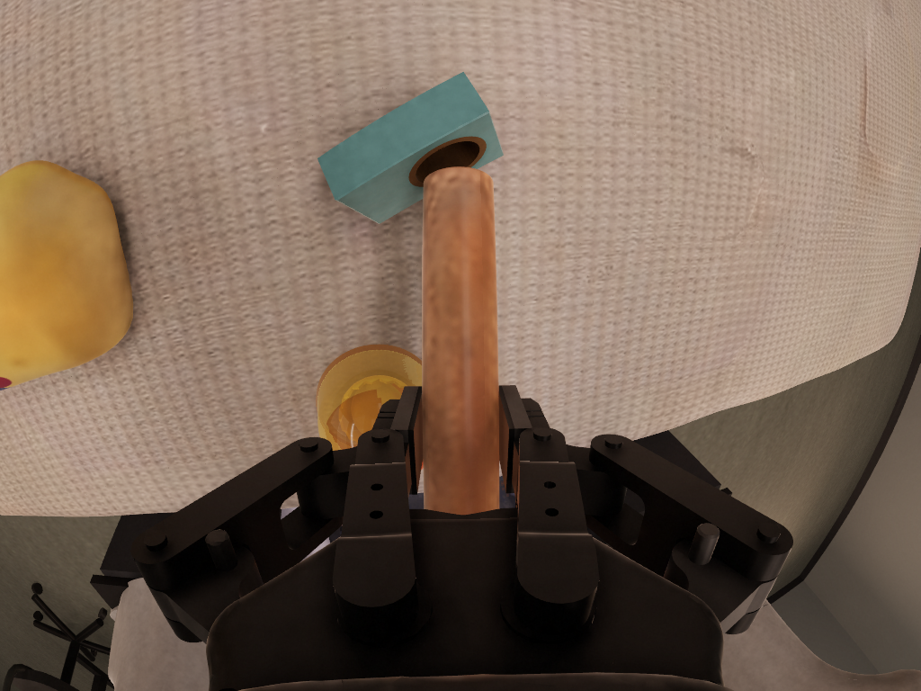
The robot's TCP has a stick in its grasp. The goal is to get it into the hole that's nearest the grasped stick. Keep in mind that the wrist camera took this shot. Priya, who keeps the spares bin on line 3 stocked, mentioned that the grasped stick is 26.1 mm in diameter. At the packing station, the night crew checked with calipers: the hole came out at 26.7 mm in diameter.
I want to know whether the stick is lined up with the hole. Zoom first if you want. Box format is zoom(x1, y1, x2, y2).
zoom(350, 30, 730, 410)
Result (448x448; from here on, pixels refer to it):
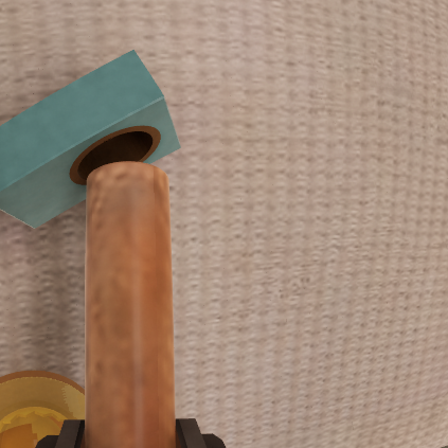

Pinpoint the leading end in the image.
(127, 179)

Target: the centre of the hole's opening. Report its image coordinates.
(115, 156)

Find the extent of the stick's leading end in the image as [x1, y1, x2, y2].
[86, 160, 168, 196]

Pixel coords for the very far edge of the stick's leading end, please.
(134, 196)

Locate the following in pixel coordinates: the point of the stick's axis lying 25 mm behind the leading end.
(128, 252)

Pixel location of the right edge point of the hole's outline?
(152, 137)

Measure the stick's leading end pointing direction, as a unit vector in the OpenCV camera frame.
[-0.01, -1.00, 0.09]

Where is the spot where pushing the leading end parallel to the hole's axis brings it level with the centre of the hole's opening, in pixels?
(115, 157)

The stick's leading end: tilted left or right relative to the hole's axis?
right

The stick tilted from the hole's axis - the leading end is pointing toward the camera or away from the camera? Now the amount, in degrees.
away, 7°

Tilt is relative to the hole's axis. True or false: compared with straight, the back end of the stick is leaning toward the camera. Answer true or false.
true

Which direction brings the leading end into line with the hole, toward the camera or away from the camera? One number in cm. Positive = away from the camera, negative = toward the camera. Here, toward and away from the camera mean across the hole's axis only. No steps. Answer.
-0.04
